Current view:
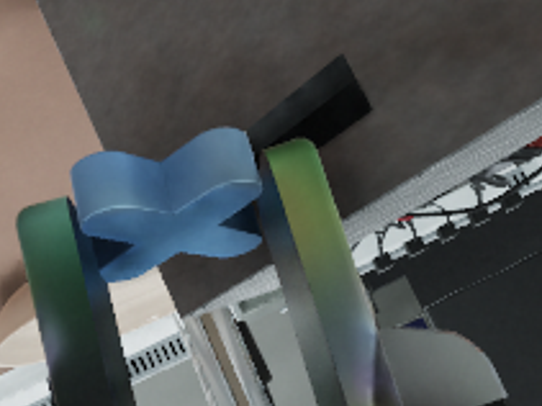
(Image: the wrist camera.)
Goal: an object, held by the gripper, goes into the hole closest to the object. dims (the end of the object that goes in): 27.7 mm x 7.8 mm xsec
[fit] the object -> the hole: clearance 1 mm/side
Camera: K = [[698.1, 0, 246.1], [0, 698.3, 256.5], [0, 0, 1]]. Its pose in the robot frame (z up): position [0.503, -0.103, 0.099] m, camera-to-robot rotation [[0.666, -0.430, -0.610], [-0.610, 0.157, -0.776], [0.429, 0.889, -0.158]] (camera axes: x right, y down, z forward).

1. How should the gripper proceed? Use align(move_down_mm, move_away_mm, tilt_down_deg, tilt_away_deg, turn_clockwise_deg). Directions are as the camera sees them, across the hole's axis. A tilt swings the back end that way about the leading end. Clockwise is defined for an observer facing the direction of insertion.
align(-13.1, -2.3, 14, -4, -1)

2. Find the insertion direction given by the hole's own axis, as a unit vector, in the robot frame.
[0.00, -1.00, 0.00]

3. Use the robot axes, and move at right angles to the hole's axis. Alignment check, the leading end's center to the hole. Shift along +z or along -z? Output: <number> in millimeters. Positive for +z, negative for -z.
-11.0

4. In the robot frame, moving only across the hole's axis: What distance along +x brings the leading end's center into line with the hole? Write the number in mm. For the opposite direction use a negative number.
+7.4

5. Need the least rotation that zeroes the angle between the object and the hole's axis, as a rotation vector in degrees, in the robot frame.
[15, 0, 2]
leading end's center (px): [247, 225]
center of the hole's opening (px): [285, 135]
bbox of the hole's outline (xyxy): [212, 52, 373, 207]
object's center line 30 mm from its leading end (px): [78, 196]
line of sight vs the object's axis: 43°
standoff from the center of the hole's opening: 9.5 mm
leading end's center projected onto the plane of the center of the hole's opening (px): [283, 218]
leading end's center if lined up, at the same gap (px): [249, 137]
